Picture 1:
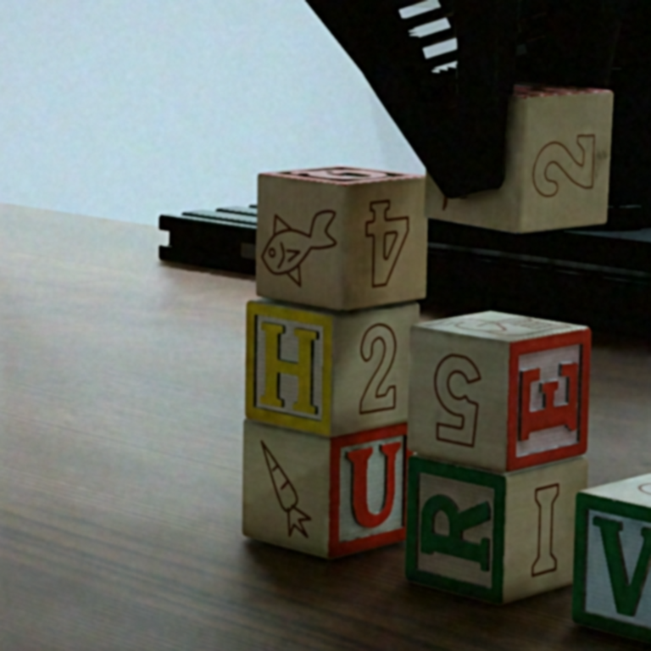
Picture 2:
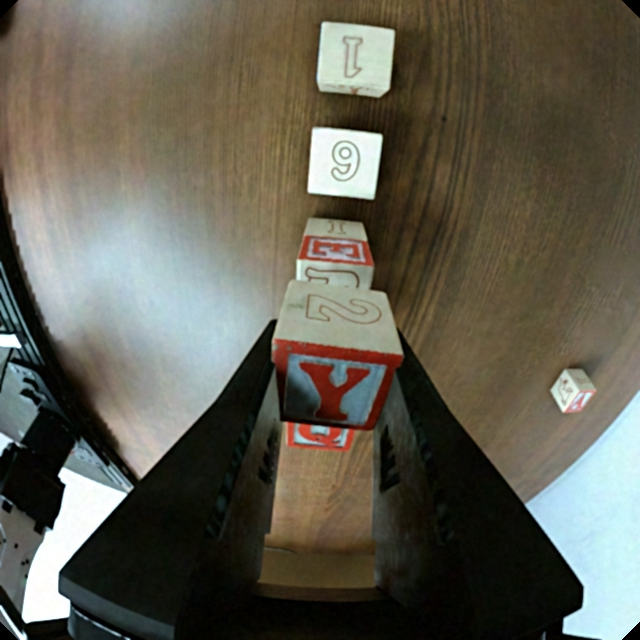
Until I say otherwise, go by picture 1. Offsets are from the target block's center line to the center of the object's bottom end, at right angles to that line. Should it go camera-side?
No.
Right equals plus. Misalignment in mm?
3 mm
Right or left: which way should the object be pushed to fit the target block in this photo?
It should be pushed to the left.
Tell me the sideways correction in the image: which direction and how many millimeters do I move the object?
Left, 3 mm
